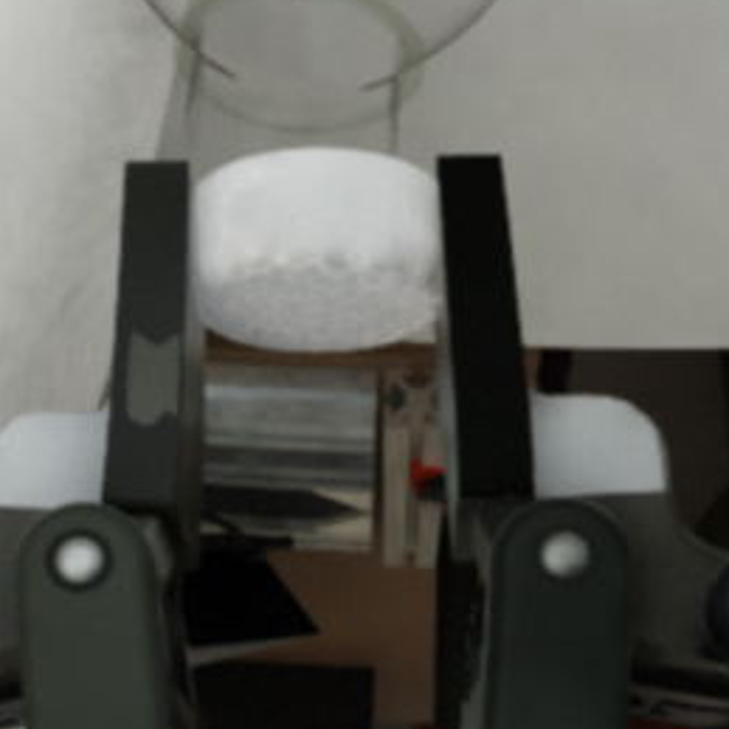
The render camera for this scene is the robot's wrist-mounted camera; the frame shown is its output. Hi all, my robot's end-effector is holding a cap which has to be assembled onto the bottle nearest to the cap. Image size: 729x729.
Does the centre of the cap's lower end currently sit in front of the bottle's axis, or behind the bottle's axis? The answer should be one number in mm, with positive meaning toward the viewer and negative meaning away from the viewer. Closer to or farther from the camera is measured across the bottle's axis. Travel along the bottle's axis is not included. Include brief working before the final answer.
Leading end at (318, 209), bottle at (289, 138)
Gap along the axis ≈ 4.4 mm
Pushed straight on, it lands at (321, 176)
Its miss has a component of 34.1 px away from the viewer
Scale that way ≈ 5.18 px/mm
Offset = 34.1 / 5.18 = 6.6 mm
=> -6.6
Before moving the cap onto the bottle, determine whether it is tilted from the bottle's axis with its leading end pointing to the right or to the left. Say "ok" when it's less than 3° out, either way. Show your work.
Leading end at (318, 209)
10 mm back along its center line: (319, 295)
If it were straight, that would be at (311, 291)
The difference has a component of 8.7 px to the right
At about 9.76 px/mm, that's 8.7 / 9.76 = 0.9 mm
Its rear end leans asin(0.9 / 10) = 5° that way, so its leading end points to the left
=> Left
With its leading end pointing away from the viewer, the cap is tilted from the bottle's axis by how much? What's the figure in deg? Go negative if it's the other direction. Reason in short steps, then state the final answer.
Leading end at (318, 209)
10 mm back along its center line: (319, 295)
If it were straight, that would be at (311, 291)
The difference has a component of 3.8 px away from the viewer
At about 4.49 px/mm, that's 3.8 / 4.49 = 0.8 mm
Its rear end leans asin(0.8 / 10) = 5° that way, so its leading end points toward the viewer
=> -5
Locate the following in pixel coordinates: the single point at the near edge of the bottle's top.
(294, 74)
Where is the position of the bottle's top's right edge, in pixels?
(396, 148)
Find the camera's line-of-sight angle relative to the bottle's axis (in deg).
55
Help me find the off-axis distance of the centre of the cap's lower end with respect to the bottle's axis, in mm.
7.6
